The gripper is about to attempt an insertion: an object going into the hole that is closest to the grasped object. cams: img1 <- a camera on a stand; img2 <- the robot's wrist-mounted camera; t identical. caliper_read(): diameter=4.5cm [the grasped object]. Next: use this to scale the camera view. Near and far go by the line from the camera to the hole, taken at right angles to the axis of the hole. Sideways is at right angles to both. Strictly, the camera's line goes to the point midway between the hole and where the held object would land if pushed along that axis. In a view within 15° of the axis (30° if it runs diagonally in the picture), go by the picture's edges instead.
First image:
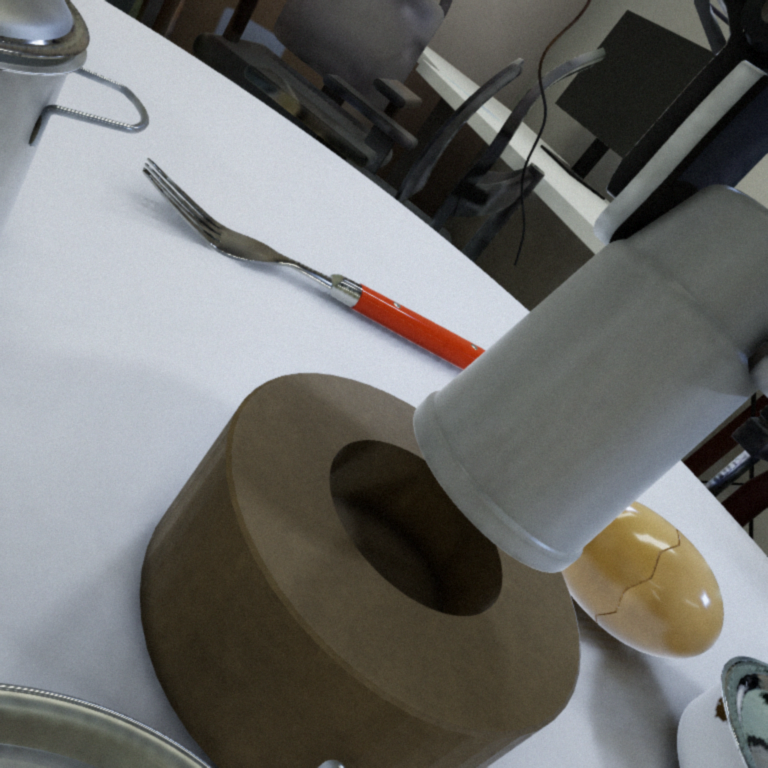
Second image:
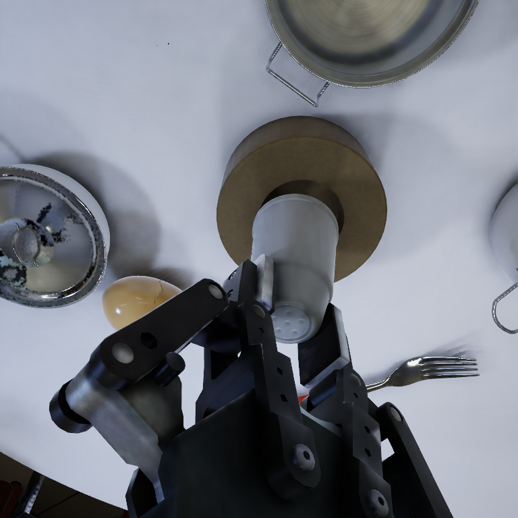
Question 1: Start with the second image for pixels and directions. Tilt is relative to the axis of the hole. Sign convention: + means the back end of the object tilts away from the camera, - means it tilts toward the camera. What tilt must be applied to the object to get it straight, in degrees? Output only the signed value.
-4

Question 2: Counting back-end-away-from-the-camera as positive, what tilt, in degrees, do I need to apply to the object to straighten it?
-4 degrees

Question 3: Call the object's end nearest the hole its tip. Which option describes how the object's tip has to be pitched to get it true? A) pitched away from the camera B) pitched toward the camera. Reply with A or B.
A

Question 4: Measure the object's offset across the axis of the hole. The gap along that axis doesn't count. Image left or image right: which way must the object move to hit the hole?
Image right

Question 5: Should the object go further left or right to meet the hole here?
right

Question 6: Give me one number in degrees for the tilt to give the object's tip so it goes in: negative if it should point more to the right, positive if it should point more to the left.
+6°

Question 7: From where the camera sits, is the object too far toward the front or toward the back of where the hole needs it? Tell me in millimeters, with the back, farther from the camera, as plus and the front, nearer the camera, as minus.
-4.2 mm

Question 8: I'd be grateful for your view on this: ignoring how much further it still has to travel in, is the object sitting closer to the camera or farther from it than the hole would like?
closer

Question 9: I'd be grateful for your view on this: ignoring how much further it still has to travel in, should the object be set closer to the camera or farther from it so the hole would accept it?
farther
